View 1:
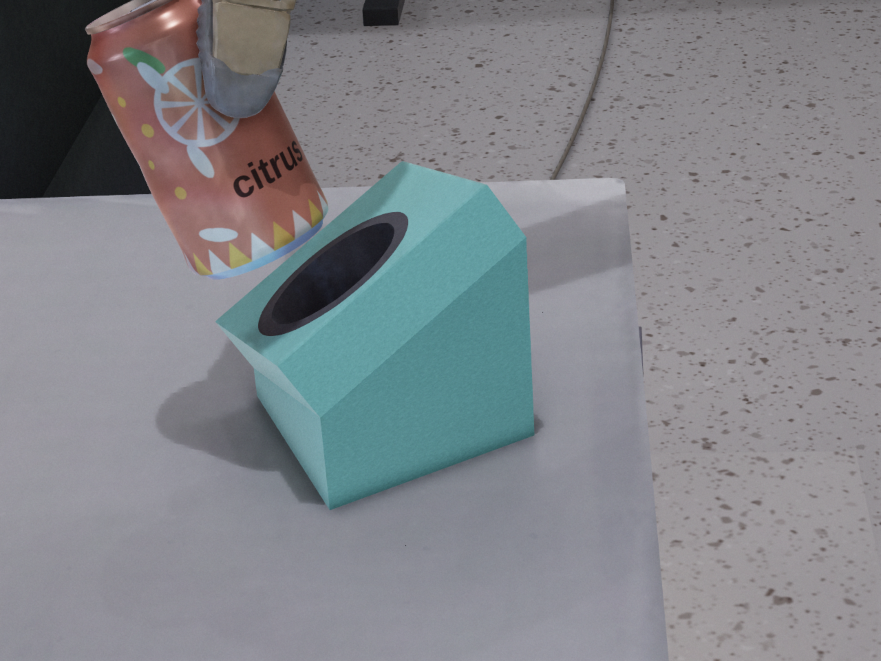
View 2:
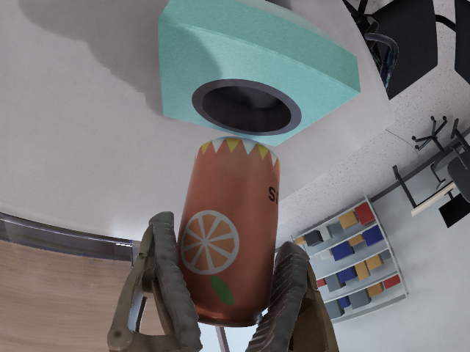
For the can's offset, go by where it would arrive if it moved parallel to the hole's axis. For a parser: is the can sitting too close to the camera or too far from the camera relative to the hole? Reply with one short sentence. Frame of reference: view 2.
It is too far from the camera.
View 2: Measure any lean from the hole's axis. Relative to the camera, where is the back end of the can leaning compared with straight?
Toward the camera
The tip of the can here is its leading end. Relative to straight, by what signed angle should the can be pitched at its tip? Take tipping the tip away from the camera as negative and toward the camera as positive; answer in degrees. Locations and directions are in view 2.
+12°
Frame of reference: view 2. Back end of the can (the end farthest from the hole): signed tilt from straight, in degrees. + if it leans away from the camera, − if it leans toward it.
-12°
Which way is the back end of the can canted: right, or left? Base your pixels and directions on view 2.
It's canted right.
